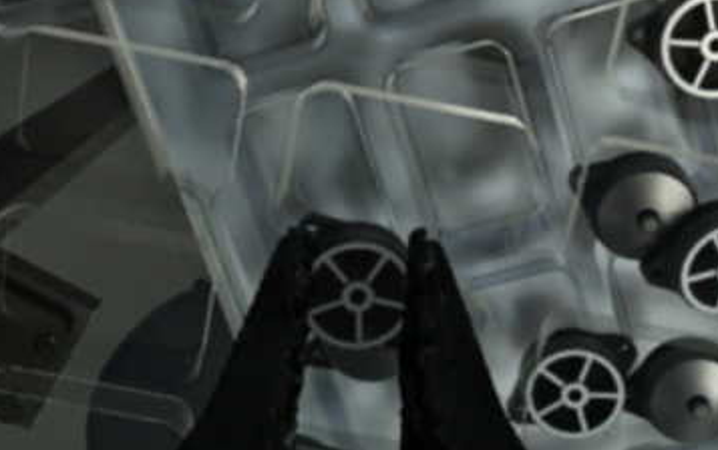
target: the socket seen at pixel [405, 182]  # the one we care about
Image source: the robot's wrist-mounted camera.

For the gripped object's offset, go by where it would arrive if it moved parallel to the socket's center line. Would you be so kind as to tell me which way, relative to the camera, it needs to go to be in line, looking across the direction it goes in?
Toward the camera
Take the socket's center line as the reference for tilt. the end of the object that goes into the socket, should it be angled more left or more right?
right
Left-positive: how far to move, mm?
-5.7 mm
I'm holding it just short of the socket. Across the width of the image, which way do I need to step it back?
To the right.
